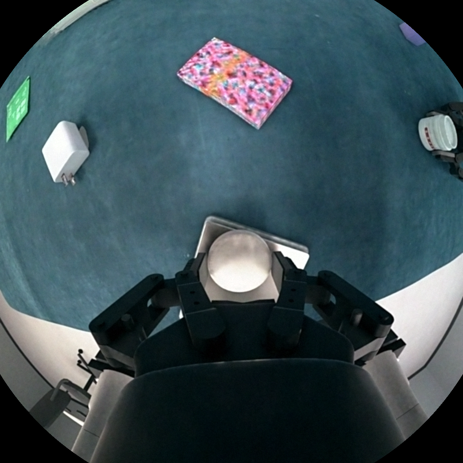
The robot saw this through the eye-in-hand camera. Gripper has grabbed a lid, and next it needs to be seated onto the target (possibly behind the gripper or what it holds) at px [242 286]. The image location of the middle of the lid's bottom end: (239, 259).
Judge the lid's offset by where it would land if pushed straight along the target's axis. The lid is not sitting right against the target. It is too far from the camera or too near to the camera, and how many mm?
Too near to the camera, by 28.4 mm.
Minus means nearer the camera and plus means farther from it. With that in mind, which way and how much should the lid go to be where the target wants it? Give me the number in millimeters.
+28.4 mm
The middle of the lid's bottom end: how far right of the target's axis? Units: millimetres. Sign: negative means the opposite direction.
-0.8
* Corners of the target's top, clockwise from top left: (205, 220), (310, 254), (269, 331), (181, 309)
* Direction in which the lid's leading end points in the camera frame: [0.00, -0.24, 0.97]
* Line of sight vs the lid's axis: 23°
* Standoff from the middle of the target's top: 1.3 mm
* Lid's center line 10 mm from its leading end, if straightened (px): (239, 264)
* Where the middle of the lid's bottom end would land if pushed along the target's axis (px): (239, 259)
